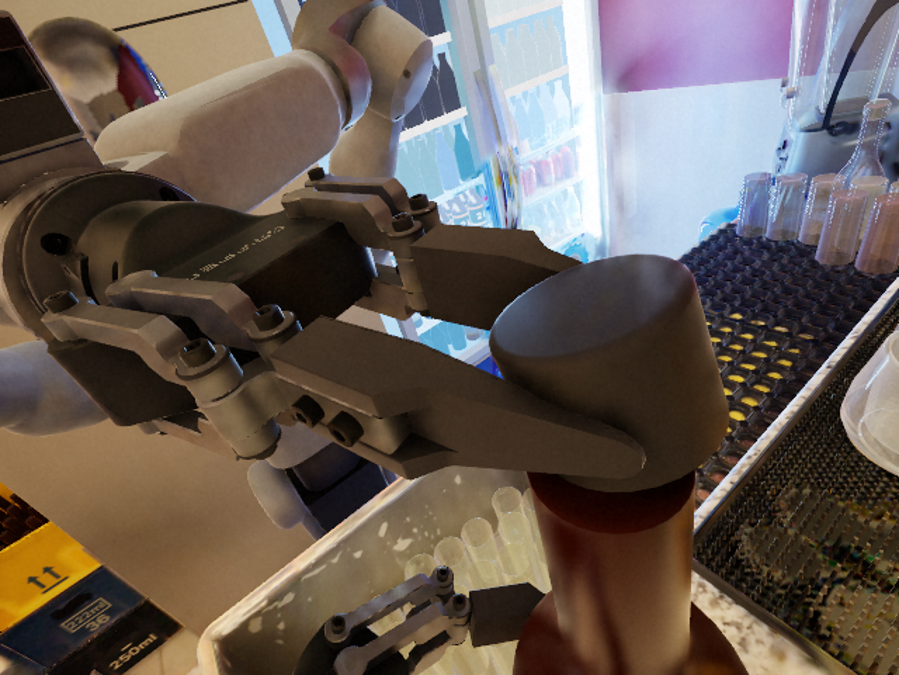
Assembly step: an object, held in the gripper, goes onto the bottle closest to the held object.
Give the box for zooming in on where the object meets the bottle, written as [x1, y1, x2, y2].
[450, 280, 800, 630]
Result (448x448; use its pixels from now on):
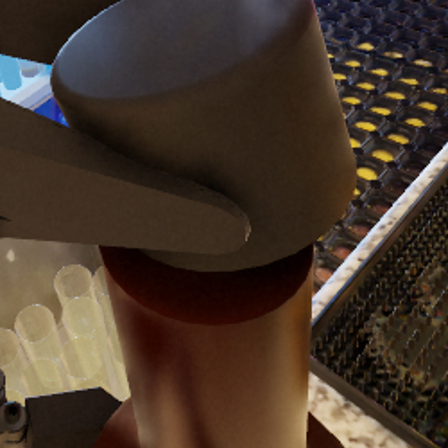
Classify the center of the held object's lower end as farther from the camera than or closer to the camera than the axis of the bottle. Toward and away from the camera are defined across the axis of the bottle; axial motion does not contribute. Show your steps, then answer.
Leading end at (223, 178), bottle at (198, 225)
Gap along the axis ≈ 5.5 mm
Pushed straight on, it lands at (225, 205)
Its miss has a component of 20.3 px farther from the camera
Scale that way ≈ 5.72 px/mm
Offset = 20.3 / 5.72 = 3.5 mm
Answer: farther
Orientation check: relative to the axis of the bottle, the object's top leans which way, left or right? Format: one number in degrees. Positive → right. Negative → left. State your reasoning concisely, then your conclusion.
Leading end at (223, 178)
20 mm back along its center line: (176, 55)
If it were straight, that would be at (217, 56)
The difference has a component of 40.8 px left
At about 8.94 px/mm, that's 40.8 / 8.94 = 4.6 mm
Its top leans asin(4.6 / 20) = 13° that way, so its leading end points right
Answer: -13
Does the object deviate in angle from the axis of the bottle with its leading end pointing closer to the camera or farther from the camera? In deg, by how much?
5 degrees closer
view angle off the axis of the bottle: 39 degrees
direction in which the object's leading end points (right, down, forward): [0.44, 0.81, 0.38]
